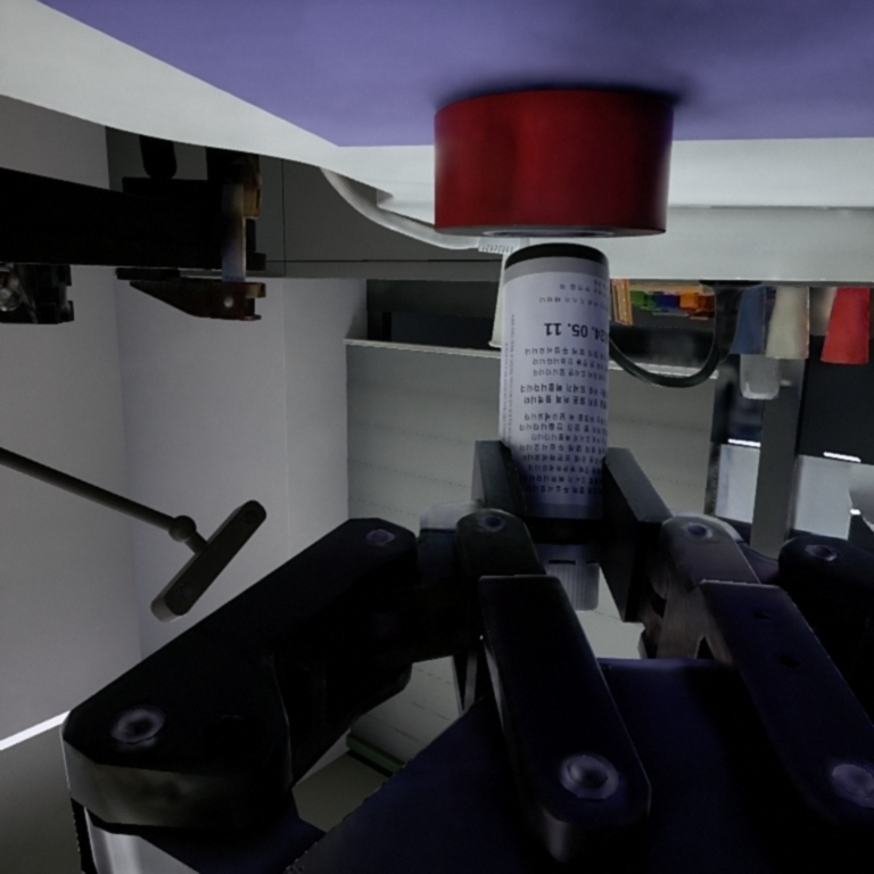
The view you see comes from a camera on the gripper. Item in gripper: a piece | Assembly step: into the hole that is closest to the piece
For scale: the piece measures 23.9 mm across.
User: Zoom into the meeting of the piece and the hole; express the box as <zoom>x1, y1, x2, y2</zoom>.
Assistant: <zoom>290, 170, 780, 660</zoom>
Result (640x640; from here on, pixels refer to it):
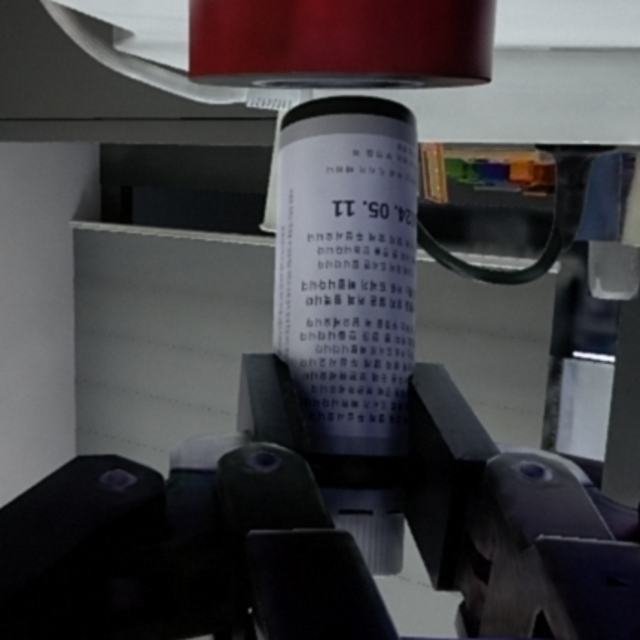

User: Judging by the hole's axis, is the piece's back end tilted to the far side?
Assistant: No

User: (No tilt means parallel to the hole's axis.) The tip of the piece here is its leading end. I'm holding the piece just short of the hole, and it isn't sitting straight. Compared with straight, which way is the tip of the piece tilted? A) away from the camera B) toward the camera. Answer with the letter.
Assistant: A

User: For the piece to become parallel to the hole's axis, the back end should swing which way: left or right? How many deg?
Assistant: 1 deg left

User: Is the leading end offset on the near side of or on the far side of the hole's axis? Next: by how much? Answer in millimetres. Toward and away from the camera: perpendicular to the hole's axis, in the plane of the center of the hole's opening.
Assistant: Hard to tell from this view: somewhere between 19 mm to the near side and 4 mm to the far side. A closer look or another angle would help.
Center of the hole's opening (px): (337, 84)
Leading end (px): (348, 116)
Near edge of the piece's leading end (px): (349, 91)
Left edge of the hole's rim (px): (260, 83)
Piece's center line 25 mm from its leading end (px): (345, 256)
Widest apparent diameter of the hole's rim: 155 px
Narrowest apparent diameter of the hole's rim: 8 px
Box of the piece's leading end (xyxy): [280, 91, 416, 138]
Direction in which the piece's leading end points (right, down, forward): [0.04, -0.99, 0.11]
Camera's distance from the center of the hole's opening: 17.8 cm
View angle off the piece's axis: 70 deg
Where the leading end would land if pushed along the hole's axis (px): (349, 84)
